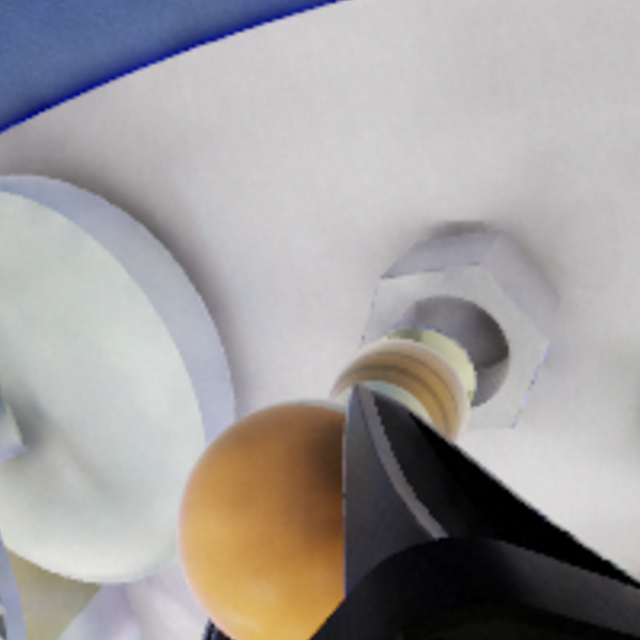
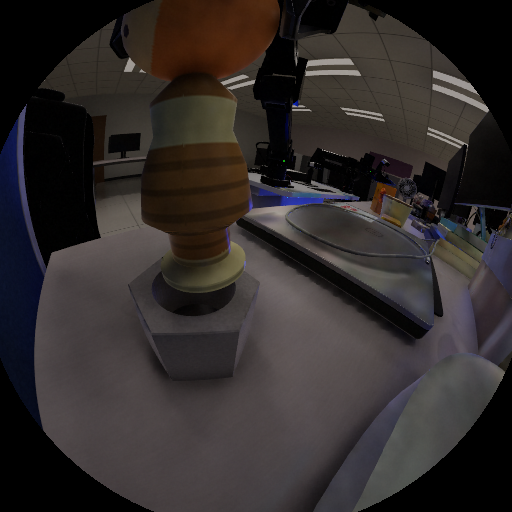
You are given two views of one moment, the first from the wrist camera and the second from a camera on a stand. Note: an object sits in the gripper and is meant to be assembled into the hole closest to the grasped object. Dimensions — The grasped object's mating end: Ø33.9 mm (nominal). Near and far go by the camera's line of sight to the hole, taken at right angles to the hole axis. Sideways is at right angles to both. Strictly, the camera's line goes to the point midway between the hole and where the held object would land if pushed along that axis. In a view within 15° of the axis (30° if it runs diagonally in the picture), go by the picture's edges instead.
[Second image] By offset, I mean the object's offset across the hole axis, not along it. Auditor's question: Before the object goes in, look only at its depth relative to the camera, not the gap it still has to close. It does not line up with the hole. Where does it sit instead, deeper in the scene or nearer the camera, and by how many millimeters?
Nearer the camera, 3.9 mm

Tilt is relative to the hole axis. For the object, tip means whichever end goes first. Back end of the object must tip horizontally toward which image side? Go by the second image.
Right

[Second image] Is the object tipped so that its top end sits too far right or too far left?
left

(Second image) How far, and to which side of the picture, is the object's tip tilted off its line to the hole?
7.2° to the right

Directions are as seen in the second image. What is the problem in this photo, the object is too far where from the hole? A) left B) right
B

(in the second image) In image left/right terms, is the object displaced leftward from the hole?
No
